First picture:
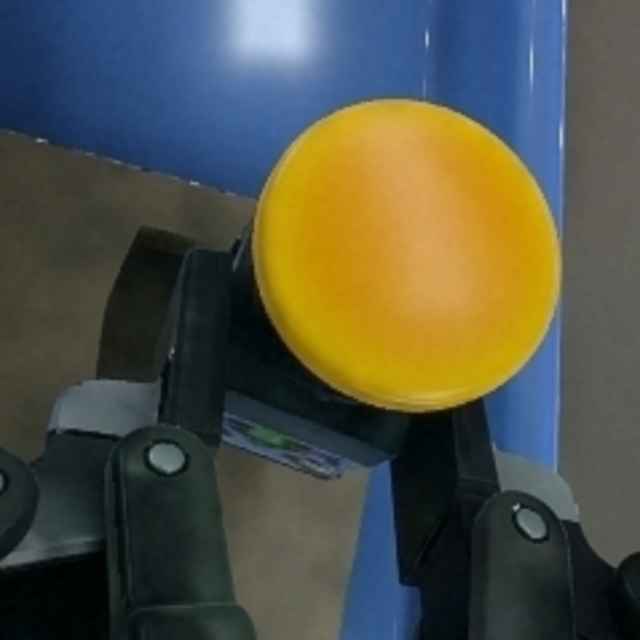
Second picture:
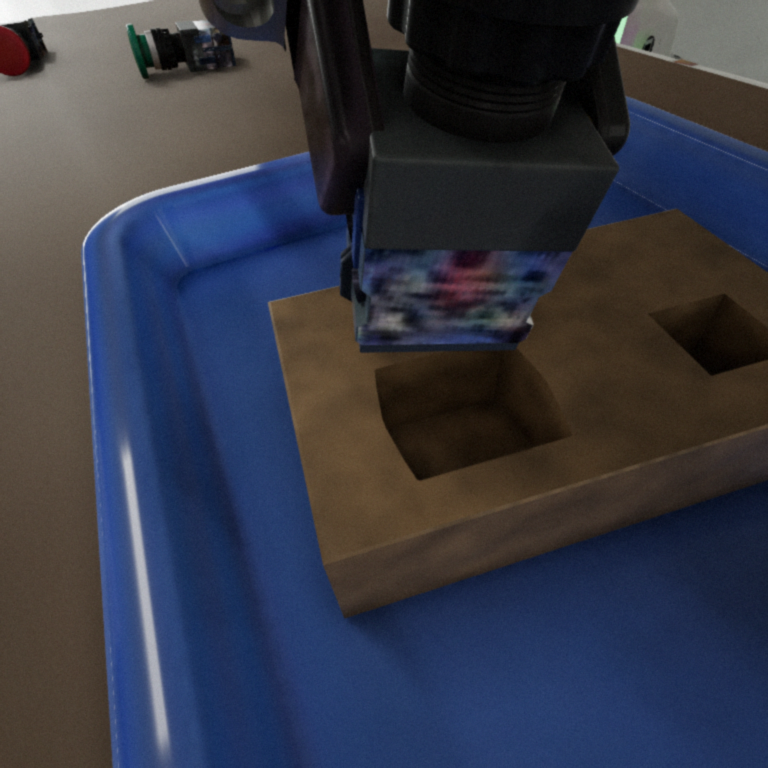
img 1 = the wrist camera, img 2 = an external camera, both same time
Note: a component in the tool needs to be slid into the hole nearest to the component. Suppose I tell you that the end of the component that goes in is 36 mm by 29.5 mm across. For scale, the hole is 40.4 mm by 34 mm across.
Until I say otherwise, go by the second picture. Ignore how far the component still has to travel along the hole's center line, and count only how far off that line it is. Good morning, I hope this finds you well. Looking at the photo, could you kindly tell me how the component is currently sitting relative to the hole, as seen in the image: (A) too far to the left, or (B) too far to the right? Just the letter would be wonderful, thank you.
A
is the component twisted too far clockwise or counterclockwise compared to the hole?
clockwise
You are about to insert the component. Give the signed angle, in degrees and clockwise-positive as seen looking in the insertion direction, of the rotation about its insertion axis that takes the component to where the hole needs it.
-10°
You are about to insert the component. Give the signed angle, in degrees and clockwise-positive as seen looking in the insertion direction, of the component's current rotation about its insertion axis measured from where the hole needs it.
+10°
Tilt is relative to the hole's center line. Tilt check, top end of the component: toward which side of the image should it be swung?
Left
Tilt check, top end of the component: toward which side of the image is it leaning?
Right
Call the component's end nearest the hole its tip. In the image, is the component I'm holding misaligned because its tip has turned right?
No
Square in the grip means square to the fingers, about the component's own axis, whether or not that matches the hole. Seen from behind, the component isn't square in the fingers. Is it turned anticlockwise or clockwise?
clockwise
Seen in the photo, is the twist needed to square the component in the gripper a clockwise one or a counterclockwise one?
It's a counterclockwise twist.
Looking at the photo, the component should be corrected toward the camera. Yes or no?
Yes
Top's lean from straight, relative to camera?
6° toward the camera.
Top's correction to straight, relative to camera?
6° away from the camera.
